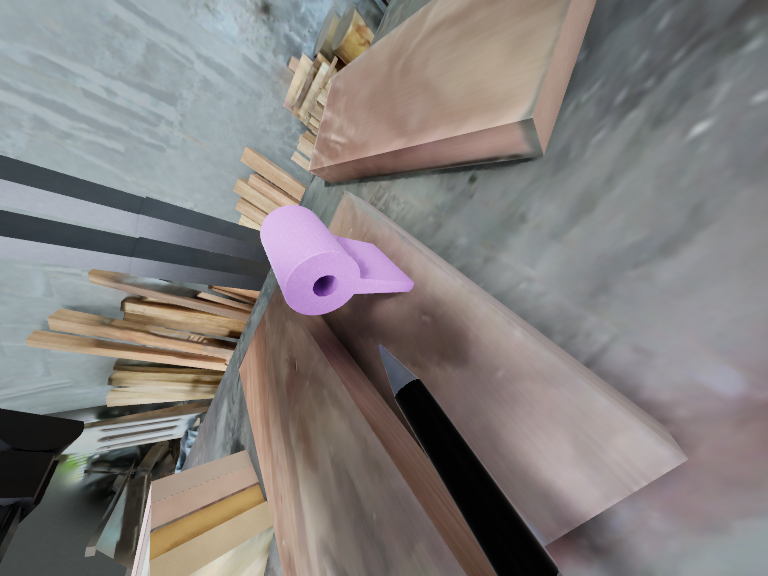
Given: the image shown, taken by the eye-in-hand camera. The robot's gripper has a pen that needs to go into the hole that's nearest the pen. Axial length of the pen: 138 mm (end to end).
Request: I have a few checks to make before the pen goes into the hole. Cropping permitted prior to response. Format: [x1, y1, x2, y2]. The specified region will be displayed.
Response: [240, 220, 520, 500]
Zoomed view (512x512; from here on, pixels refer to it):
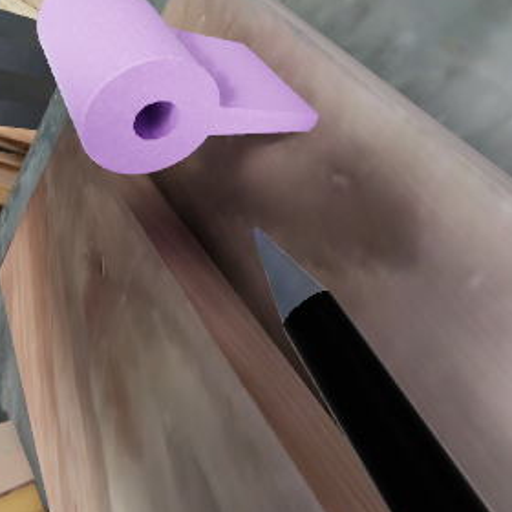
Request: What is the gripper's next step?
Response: Swing the pen's back end 4 degrees to the far side, pivoting on its leading end. Shift the pen 0.3 cm left and 0.2 cm to the near side. Then push it straight in.
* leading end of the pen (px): (254, 229)
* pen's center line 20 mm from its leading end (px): (337, 356)
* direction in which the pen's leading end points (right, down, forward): [-0.49, -0.56, 0.66]
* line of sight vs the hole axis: 43 degrees
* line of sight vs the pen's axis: 59 degrees
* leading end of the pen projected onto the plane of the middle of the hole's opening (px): (177, 117)
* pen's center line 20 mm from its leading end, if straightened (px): (341, 356)
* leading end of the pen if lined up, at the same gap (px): (230, 238)
